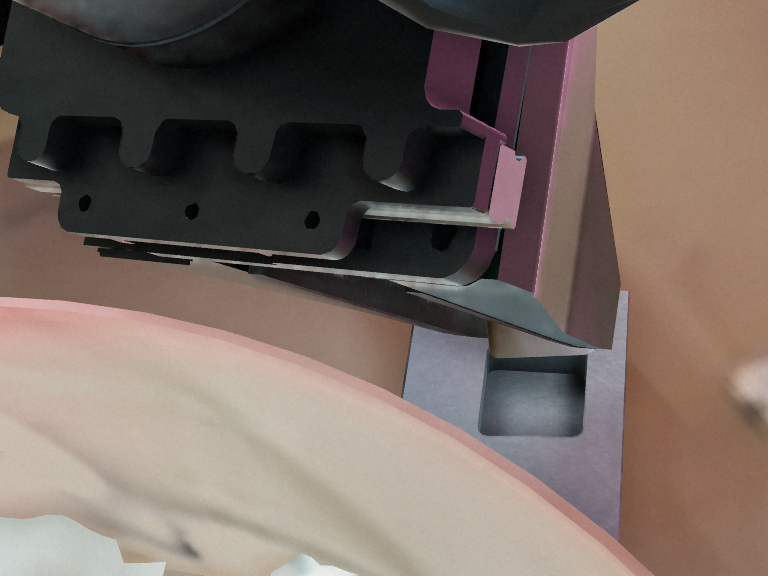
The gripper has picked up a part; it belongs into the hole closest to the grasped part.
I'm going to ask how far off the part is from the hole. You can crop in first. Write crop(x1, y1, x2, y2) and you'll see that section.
crop(400, 220, 690, 510)
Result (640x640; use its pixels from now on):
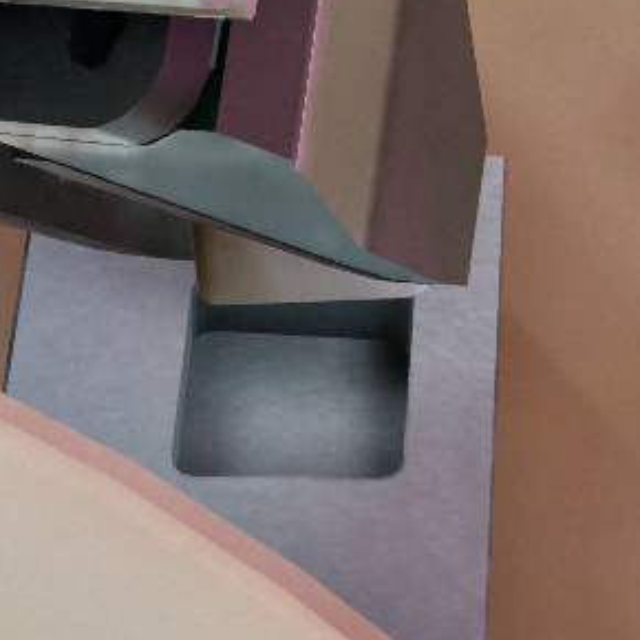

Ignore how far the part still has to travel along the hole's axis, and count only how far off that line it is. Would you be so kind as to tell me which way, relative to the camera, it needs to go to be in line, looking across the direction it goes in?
Toward the camera

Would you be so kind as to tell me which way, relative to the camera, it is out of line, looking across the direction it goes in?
Away from the camera
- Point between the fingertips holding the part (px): [323, 115]
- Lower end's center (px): [320, 204]
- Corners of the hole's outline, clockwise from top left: [192, 265], [415, 282], [402, 491], [168, 472]
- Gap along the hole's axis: 20 mm
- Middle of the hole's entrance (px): [294, 376]

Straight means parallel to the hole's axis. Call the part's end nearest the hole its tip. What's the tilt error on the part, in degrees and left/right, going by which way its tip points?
4° right

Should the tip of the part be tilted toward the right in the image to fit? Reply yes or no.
no
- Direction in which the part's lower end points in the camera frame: [0.12, 0.66, 0.74]
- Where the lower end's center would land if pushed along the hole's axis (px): [312, 344]
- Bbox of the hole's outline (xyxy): [168, 265, 415, 491]

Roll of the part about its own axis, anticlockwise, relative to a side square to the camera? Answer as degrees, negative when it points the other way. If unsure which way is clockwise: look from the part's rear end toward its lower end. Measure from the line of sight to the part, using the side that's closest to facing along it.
-6
